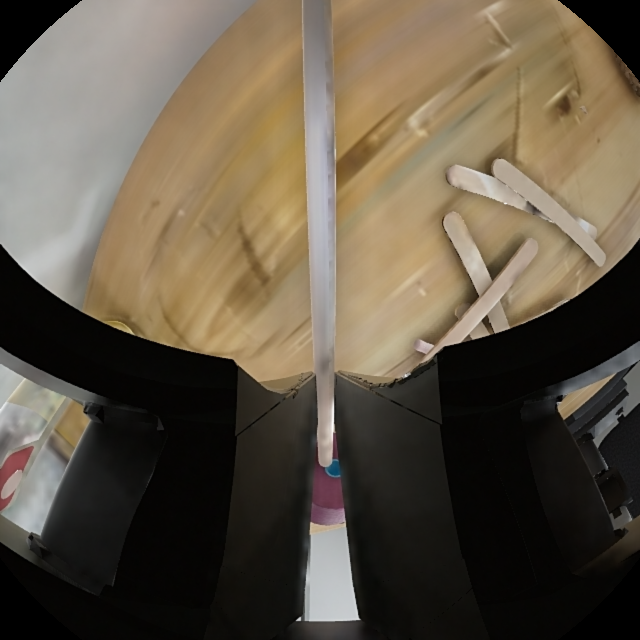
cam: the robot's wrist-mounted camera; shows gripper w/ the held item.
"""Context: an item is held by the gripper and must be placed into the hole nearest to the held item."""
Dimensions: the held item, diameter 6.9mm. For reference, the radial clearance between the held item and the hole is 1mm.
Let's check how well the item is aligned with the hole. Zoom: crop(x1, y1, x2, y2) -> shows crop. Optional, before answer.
crop(280, 410, 380, 510)
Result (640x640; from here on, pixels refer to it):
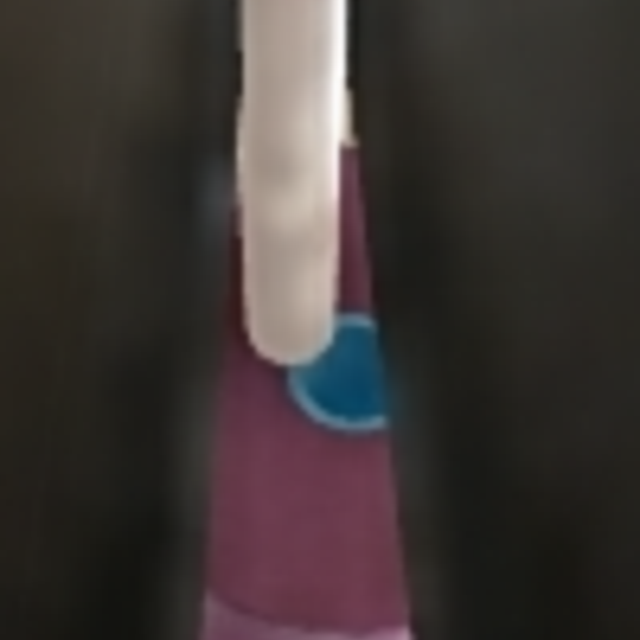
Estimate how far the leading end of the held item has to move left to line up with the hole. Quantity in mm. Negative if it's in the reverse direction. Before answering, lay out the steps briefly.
Leading end at [290, 329], hole at [353, 372]
Gap along the axis ≈ 2.3 mm
Pushed straight in, it lands at [286, 341]
Its miss has a component of 73.1 px left
Scale that way ≈ 12.26 px/mm
Offset = 73.1 / 12.26 = 6.0 mm
So: -6.0
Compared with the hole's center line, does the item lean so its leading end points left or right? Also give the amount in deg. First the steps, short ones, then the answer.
Leading end at [290, 329]
30 mm back along its center line: [288, 128]
If it were straight, that would be at [351, 130]
The difference has a component of 60.6 px left
At about 14.74 px/mm, that's 60.6 / 14.74 = 4.1 mm
Its tail end leans asin(4.1 / 30) = 8° that way, so its leading end points right
So: Right, 8°
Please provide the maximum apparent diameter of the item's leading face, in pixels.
87 px
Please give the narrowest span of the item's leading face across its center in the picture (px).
73 px
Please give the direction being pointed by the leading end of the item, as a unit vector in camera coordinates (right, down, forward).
[0.02, 0.84, 0.54]
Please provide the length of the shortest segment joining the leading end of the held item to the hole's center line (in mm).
6.0 mm
